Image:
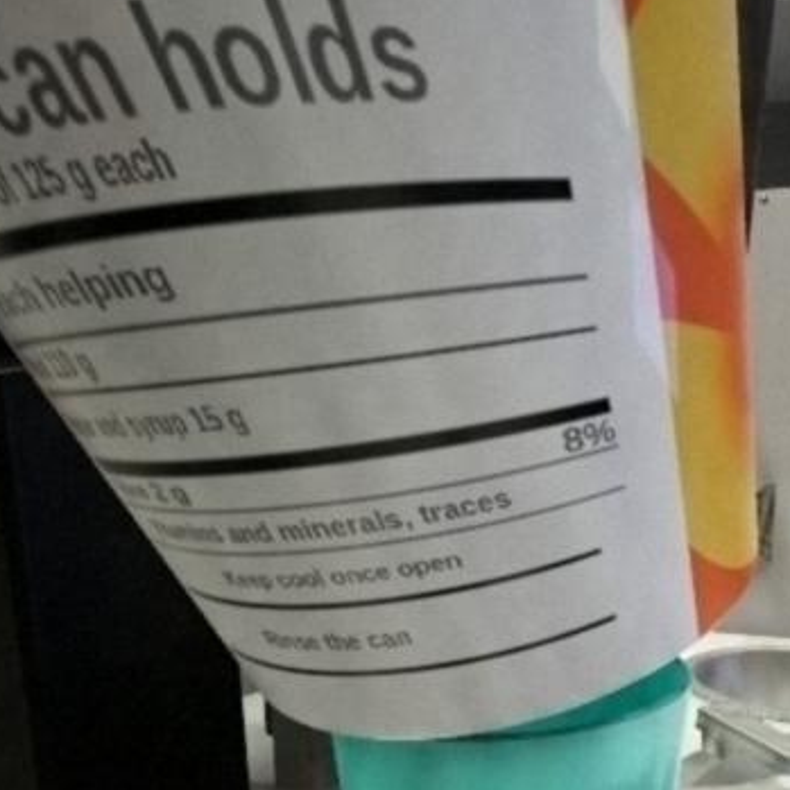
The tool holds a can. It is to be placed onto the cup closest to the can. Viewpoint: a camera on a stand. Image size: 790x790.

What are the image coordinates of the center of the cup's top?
[528, 668]
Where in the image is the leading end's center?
[530, 567]
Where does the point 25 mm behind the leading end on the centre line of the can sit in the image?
[475, 384]
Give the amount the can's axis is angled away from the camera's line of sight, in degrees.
64
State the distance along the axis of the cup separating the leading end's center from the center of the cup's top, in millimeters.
15
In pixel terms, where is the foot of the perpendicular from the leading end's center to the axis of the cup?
[528, 566]
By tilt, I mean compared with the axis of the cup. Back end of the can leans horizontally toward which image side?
Left
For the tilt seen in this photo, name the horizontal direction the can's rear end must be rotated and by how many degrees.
Right, 15°
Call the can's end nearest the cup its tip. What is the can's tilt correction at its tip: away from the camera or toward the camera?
The tip needs 22° toward the camera.
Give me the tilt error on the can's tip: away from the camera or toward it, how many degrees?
Away from the camera, 22°
